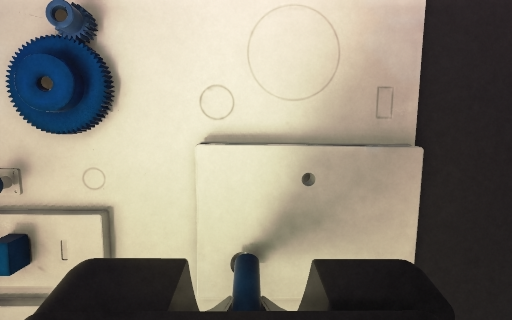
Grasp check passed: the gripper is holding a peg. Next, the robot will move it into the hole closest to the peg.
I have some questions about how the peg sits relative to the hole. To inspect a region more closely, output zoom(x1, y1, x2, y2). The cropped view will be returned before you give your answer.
zoom(180, 200, 300, 320)
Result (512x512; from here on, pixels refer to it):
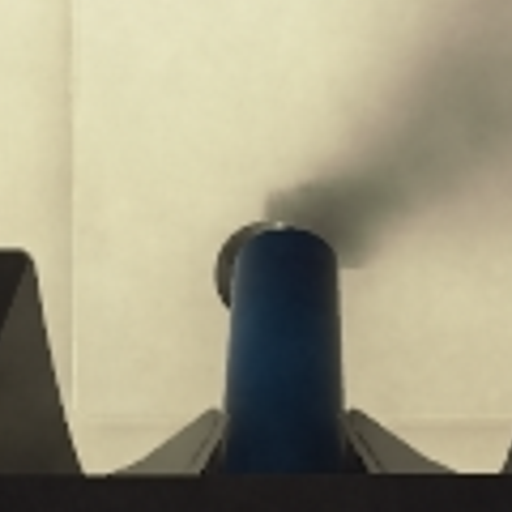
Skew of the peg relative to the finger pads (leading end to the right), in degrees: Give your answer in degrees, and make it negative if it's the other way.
0
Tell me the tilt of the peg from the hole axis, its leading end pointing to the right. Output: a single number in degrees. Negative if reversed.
+1
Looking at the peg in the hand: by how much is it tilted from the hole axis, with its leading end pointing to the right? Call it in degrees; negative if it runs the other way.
+1
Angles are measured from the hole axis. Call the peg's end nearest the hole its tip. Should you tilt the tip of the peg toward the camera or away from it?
away
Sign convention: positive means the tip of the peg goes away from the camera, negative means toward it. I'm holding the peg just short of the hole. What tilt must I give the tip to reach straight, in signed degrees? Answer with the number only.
14
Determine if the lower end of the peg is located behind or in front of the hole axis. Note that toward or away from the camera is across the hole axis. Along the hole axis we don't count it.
In front
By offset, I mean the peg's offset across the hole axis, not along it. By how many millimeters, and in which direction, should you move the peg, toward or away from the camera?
3.8 mm away from the camera
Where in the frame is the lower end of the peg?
(286, 267)
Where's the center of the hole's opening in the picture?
(263, 273)
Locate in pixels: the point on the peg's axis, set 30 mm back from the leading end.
(283, 430)
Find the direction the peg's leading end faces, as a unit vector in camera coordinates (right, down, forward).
[-0.02, -0.33, 0.94]
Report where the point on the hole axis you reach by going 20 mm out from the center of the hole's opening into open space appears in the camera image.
(261, 344)
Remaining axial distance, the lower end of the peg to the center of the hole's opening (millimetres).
5.3 mm
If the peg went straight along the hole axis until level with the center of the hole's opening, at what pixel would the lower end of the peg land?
(286, 250)
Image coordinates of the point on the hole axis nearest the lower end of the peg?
(263, 290)
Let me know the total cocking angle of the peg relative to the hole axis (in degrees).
14°
